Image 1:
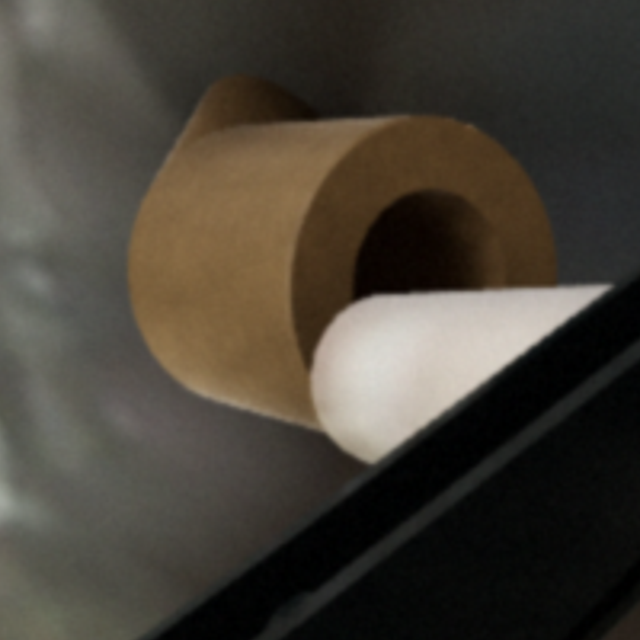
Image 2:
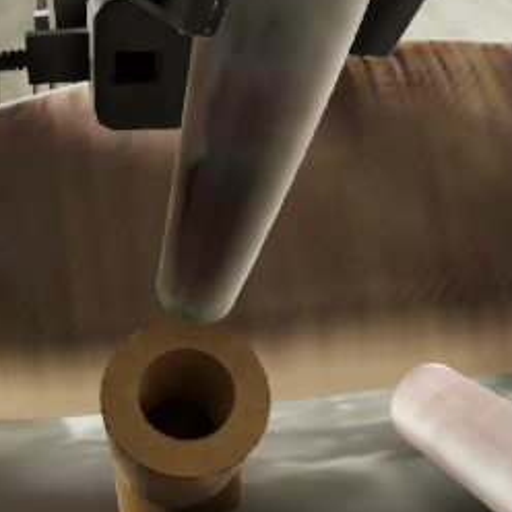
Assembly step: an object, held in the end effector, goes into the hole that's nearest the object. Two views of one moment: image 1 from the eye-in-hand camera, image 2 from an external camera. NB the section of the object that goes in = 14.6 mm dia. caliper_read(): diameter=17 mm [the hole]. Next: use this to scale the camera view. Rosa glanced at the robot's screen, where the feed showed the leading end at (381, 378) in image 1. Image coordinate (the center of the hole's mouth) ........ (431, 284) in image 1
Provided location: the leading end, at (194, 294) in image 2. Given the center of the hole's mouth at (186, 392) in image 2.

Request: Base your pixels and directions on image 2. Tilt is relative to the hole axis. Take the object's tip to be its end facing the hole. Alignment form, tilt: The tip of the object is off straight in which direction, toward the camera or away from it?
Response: The tip is off straight by 5° toward the camera.
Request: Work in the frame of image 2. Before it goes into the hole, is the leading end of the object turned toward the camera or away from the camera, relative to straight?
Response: toward
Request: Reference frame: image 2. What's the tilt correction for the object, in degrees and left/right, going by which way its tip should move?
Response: 6° right
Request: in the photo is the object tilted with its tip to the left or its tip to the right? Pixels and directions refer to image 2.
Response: left
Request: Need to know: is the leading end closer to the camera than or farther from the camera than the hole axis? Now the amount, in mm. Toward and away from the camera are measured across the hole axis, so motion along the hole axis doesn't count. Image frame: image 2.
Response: farther, 13.7 mm
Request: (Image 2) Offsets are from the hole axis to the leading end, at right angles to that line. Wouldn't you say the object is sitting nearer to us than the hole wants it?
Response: No
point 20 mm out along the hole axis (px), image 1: (588, 301)
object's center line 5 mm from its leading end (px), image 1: (413, 382)
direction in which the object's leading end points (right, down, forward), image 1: [-0.41, 0.08, 0.91]
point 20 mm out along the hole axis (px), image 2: (198, 337)
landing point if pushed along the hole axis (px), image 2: (189, 323)
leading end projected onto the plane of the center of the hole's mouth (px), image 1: (315, 363)
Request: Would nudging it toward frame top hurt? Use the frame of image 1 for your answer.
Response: No
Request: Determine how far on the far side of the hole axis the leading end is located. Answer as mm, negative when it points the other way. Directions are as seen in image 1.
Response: -11.0
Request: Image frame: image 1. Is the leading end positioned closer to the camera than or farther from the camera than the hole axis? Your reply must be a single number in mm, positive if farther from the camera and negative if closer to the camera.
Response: -11.0
